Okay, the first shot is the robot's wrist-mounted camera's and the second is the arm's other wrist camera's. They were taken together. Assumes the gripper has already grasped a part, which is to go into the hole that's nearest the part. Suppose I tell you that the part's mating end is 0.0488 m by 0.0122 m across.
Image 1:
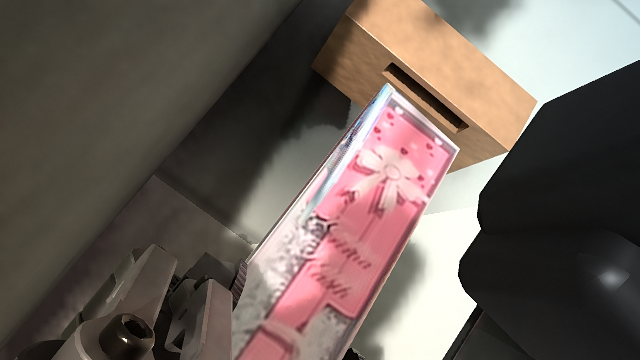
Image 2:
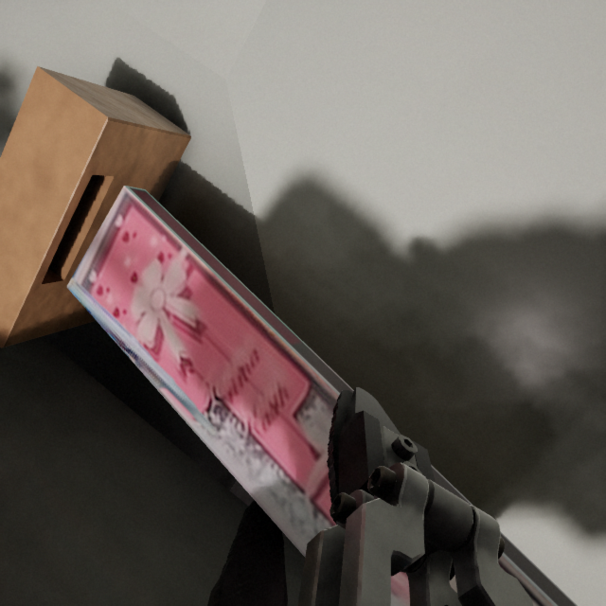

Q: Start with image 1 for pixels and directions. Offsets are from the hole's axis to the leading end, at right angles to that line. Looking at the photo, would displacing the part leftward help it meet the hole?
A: Yes
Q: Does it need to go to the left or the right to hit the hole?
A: left
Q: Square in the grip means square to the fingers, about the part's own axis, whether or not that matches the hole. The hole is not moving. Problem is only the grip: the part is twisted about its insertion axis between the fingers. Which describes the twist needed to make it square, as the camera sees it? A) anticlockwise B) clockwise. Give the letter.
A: A
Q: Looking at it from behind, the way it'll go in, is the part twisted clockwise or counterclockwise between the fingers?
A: clockwise
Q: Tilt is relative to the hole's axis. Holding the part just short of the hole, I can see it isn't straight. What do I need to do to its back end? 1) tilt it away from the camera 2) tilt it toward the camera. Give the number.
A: 1
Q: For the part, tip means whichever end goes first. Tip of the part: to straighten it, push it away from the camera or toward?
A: Toward
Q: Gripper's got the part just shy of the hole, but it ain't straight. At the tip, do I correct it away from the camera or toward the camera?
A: Toward
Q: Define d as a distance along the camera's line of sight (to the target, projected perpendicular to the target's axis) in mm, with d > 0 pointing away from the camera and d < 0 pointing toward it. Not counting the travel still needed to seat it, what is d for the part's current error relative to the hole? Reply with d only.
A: 3.4
